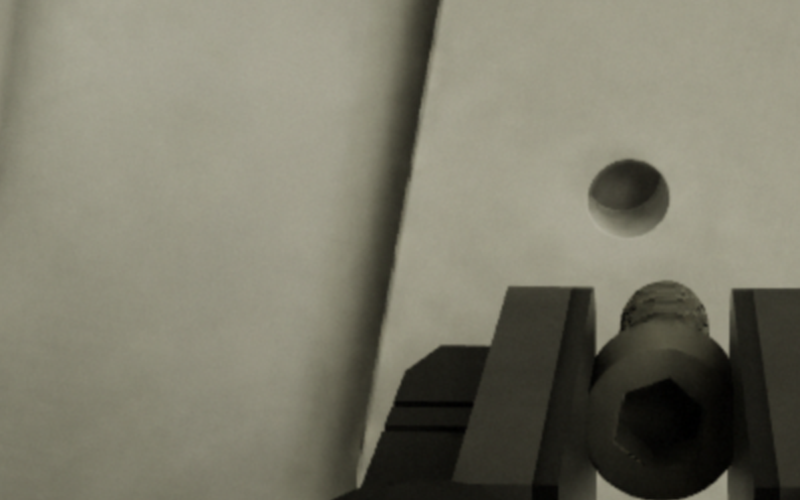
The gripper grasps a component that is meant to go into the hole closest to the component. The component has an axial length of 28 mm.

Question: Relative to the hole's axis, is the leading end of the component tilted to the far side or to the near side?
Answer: Far side
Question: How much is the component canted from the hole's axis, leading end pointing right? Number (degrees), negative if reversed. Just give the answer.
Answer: 5
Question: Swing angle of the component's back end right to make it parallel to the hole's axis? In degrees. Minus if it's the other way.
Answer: 5
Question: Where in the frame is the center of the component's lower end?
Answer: (664, 323)
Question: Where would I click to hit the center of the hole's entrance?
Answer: (628, 199)
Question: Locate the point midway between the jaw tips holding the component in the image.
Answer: (661, 438)
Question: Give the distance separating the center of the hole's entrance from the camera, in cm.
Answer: 21.2 cm
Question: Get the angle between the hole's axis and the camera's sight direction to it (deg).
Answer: 19 deg
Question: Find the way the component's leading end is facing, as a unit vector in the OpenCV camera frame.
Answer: [0.00, -0.13, 0.99]
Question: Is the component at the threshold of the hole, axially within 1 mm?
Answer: No
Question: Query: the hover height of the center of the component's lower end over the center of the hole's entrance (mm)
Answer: 34.3 mm
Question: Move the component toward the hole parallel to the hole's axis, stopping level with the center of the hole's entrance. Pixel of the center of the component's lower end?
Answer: (634, 202)
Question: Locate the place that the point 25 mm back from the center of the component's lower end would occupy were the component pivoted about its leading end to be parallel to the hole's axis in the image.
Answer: (695, 445)
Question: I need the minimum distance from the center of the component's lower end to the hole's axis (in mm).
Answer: 0.7 mm
